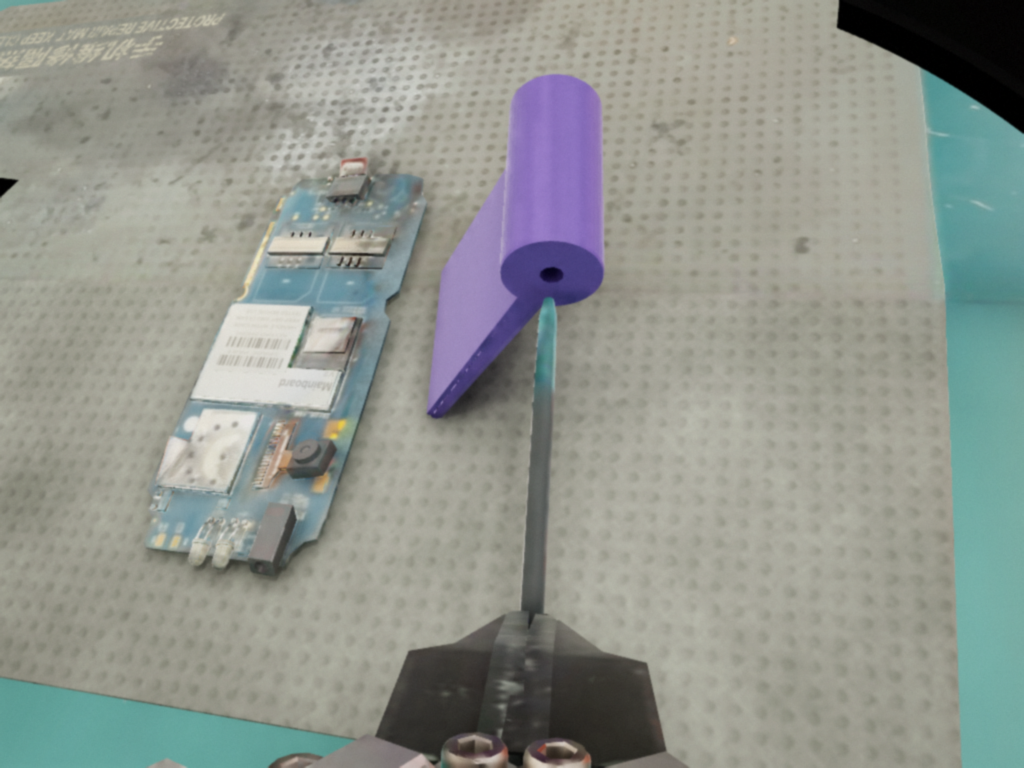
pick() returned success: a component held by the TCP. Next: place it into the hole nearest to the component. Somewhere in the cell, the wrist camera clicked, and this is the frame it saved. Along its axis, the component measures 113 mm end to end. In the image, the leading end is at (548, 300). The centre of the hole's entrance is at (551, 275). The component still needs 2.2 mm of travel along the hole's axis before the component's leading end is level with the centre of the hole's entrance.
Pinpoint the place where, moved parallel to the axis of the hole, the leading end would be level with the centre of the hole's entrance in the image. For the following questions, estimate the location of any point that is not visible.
(549, 290)

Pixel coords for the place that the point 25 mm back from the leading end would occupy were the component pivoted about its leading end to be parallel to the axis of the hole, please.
(545, 415)

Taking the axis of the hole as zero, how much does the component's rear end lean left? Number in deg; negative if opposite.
+1

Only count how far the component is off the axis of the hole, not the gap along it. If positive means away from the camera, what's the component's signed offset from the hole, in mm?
+5 mm

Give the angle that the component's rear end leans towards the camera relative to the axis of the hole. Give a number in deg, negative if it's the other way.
-1
